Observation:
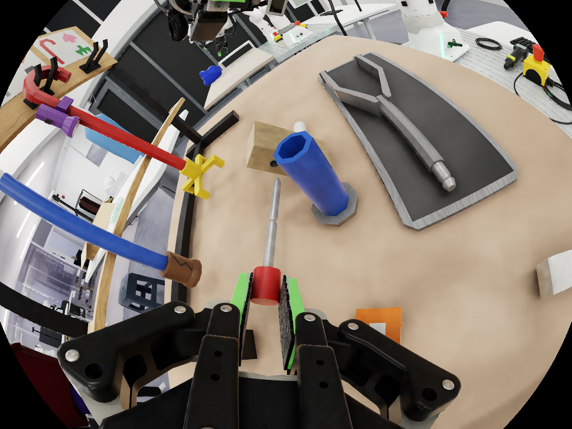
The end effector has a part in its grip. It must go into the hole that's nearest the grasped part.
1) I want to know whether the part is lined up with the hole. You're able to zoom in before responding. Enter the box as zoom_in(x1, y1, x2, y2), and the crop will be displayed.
zoom_in(220, 120, 320, 220)
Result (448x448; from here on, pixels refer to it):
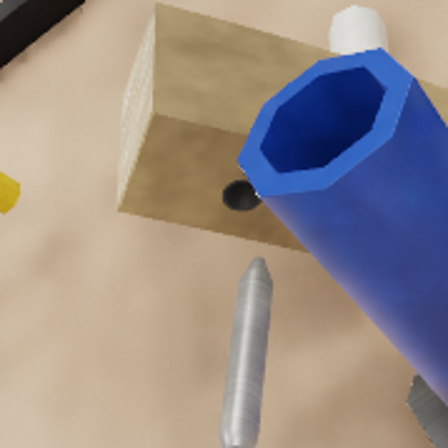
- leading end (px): [258, 261]
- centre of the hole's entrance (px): [242, 195]
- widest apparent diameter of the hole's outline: 35 px
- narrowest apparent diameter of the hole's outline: 27 px
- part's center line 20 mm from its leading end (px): [250, 332]
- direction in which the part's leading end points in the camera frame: [0.05, -0.79, 0.61]
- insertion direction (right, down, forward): [-0.10, -0.81, 0.58]
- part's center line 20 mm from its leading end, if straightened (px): [266, 334]
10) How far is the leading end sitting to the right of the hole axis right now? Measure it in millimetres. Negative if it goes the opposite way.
1.9
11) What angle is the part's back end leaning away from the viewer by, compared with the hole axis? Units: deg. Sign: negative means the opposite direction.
-2
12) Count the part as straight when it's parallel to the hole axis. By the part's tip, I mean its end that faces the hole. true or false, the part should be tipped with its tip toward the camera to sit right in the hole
true
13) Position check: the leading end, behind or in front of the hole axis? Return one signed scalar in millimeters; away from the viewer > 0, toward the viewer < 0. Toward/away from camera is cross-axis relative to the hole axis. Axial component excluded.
2.9
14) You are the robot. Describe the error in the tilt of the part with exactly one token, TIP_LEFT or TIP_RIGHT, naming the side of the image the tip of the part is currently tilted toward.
TIP_RIGHT
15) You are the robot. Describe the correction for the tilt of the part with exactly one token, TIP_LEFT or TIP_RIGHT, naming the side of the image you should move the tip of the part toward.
TIP_LEFT
